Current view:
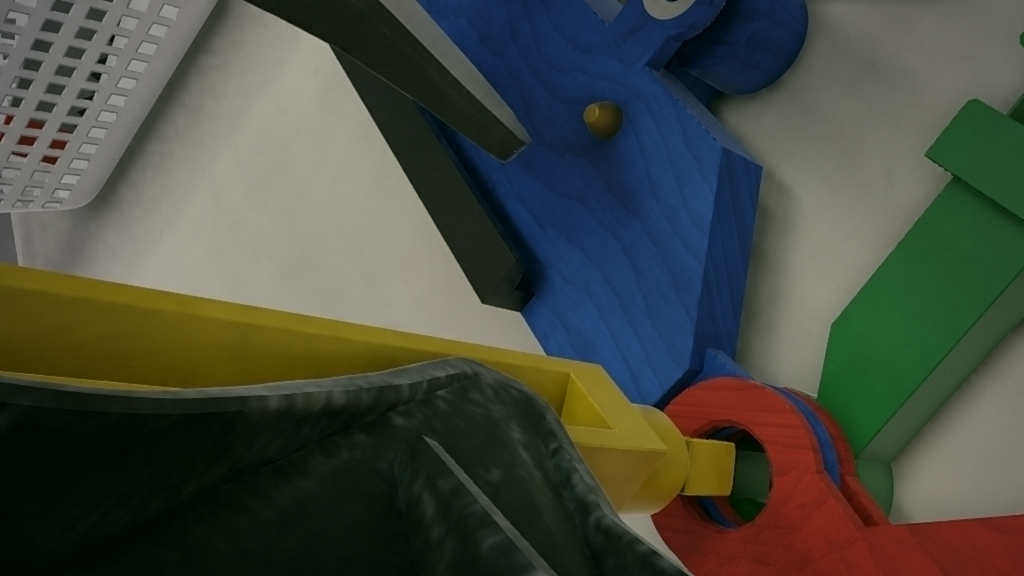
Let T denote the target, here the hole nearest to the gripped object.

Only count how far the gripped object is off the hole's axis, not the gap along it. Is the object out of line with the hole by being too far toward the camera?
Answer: No

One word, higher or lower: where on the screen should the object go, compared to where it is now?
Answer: lower

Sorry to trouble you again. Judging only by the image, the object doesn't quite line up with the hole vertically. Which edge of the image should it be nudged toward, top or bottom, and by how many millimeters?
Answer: Bottom, 1.9 mm

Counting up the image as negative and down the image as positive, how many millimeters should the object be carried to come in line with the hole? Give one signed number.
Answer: +1.9 mm
